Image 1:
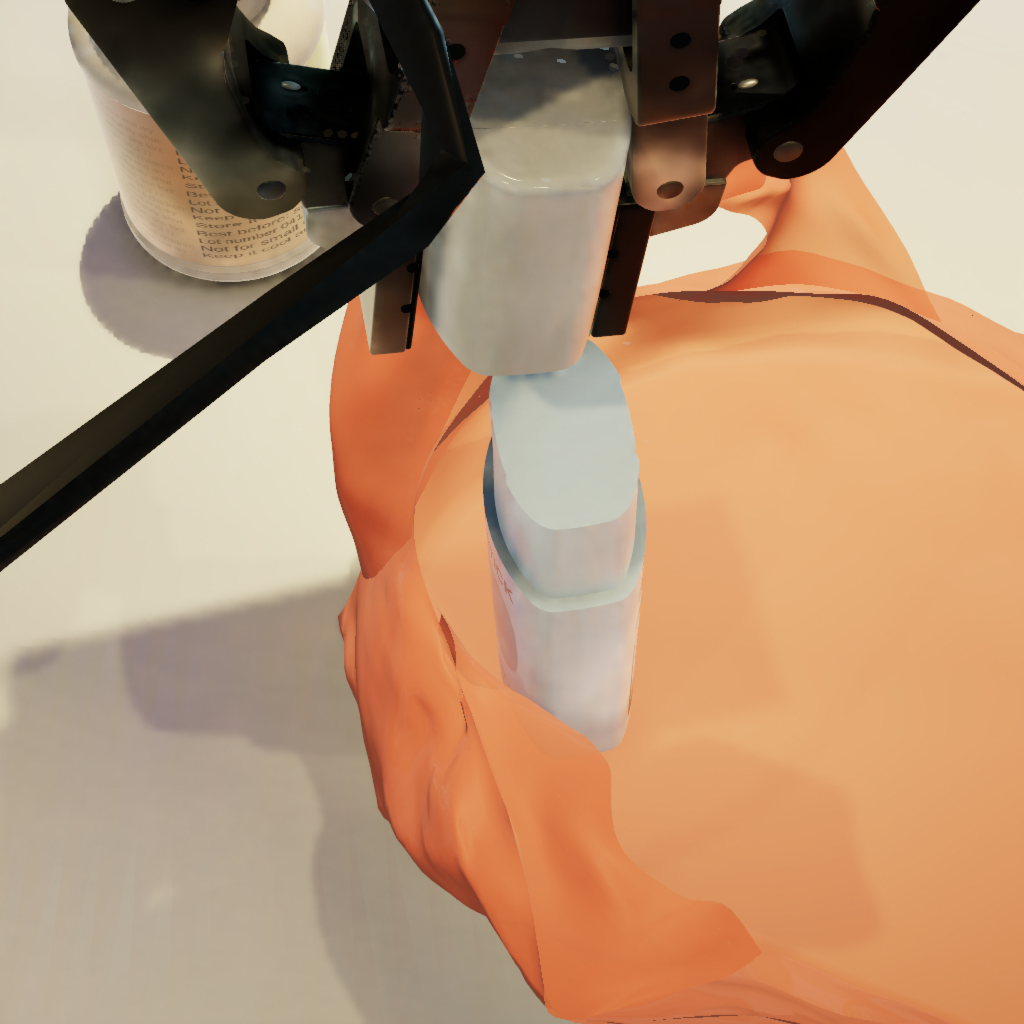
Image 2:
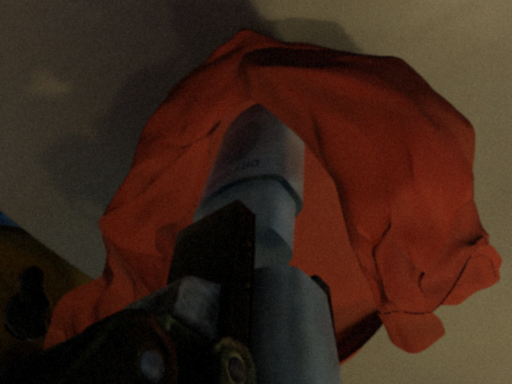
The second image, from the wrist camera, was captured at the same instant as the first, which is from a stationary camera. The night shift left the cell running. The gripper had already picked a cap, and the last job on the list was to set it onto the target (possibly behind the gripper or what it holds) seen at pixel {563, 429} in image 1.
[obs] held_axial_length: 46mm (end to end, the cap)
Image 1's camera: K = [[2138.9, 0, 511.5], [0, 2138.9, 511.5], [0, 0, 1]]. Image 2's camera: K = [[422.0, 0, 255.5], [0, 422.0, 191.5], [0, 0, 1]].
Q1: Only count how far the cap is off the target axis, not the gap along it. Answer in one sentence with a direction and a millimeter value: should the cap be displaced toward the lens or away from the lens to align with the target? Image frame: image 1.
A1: It should be displaced 12.4 mm toward the lens.
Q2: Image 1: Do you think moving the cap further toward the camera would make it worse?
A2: No
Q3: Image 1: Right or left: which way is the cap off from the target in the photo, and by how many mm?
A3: Left, 9.5 mm
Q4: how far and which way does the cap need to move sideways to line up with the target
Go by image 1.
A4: 9.5 mm right
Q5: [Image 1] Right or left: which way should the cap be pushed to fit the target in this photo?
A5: It should be pushed to the right.
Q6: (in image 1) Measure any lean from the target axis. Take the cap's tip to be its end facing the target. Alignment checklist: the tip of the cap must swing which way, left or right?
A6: right
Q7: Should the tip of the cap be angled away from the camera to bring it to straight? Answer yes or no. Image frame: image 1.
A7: yes
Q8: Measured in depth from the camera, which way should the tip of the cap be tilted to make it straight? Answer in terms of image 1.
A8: Away from the camera
